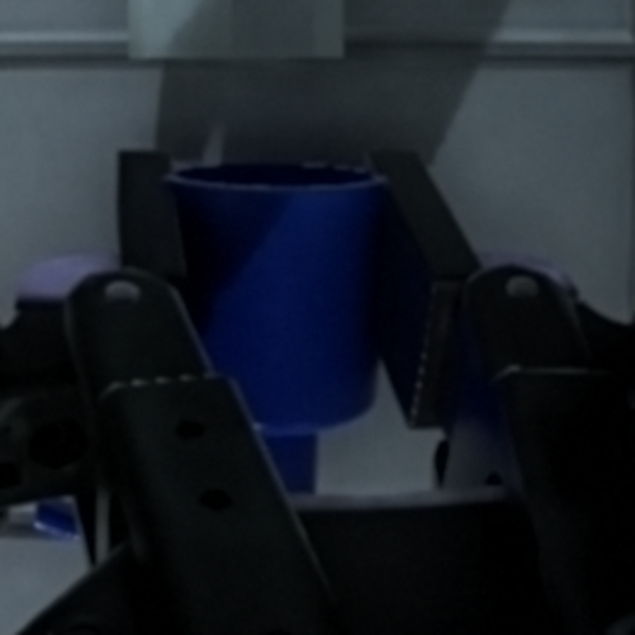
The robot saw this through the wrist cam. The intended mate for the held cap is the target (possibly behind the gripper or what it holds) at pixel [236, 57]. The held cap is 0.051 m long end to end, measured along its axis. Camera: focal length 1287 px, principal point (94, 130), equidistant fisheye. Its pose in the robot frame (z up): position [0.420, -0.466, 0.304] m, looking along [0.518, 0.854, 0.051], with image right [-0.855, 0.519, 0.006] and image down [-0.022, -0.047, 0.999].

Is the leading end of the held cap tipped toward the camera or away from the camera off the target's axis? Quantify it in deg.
Toward, 1.6°
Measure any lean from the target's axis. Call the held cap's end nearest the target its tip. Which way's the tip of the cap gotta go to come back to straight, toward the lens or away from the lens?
Away
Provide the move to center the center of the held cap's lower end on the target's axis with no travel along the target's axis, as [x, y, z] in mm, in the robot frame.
[-2.5, -17.3, 0.0]
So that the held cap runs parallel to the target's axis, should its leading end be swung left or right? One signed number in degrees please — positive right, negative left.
-0.7
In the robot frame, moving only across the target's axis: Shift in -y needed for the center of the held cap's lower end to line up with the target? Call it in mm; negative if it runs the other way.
17.3
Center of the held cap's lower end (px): (274, 174)
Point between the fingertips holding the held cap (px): (261, 216)
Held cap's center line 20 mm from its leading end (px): (271, 324)
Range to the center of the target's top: 15.1 cm
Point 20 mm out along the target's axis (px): (236, 227)
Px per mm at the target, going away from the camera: 0.1
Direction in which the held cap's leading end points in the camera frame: [0.00, -1.00, -0.08]
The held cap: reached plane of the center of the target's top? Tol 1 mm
No
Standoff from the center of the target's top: 15.1 mm
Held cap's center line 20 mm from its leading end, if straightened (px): (272, 325)
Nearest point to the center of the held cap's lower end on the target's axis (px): (236, 186)
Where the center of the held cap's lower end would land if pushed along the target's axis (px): (274, 58)
